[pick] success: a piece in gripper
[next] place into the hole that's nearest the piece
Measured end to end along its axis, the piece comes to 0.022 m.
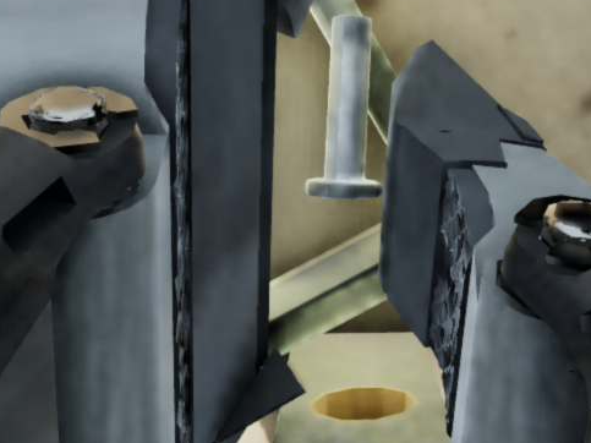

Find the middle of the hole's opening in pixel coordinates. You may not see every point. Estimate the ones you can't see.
(363, 402)
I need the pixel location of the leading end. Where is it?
(343, 195)
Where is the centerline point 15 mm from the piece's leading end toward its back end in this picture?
(349, 75)
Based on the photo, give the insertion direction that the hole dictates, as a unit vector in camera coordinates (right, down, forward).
[0.01, 1.00, -0.08]
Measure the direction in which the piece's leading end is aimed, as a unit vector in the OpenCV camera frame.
[-0.05, 1.00, -0.07]
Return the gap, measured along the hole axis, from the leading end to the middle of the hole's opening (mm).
25.4
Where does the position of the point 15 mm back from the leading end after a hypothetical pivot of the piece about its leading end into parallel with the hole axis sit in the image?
(341, 75)
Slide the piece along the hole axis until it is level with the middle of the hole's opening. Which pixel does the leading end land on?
(346, 405)
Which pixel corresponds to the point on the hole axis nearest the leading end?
(359, 194)
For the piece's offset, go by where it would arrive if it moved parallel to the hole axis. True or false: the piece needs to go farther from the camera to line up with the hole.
True
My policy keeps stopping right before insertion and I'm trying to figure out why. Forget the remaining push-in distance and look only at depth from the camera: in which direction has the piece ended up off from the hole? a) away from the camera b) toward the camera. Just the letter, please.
b
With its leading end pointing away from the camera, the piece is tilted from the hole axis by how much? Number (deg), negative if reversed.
0
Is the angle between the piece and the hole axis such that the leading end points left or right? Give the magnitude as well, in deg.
4° left
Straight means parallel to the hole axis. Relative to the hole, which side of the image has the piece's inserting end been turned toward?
Left
